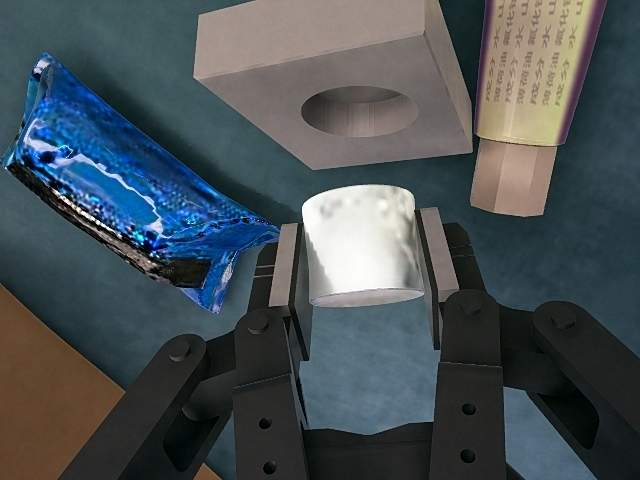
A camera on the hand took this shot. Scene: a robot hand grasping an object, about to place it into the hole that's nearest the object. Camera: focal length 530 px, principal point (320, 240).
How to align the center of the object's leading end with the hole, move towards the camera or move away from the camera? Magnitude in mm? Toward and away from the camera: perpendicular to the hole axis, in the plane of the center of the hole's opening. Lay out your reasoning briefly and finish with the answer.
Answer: Leading end at (357, 203), hole at (359, 114)
Gap along the axis ≈ 26.8 mm
Pushed straight in, it lands at (359, 122)
Its miss has a component of 8.2 px away from the camera
Scale that way ≈ 1.36 px/mm
Offset = 8.2 / 1.36 = 6.0 mm
Final answer: towards, 6.0 mm
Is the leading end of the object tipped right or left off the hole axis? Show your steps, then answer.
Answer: Leading end at (357, 203)
20 mm back along its center line: (363, 267)
If it were straight, that would be at (356, 267)
The difference has a component of 7.5 px right
At about 3.34 px/mm, that's 7.5 / 3.34 = 2.2 mm
Its rear end leans asin(2.2 / 20) = 6° that way, so its leading end points left
Final answer: left
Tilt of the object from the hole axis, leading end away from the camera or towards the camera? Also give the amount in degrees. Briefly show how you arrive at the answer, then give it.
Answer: If it were straight, the object would be seen about 74° from end-on
It's seen about 72° from end-on
Its rear end leans 74 - 72 = 2° towards the camera, so its leading end points away from the camera
Final answer: away, 2°
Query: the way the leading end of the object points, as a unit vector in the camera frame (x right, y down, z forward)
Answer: [-0.07, -0.97, 0.24]
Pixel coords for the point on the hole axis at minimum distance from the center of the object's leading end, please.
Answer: (357, 198)
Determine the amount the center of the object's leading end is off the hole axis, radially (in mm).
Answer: 6.0 mm
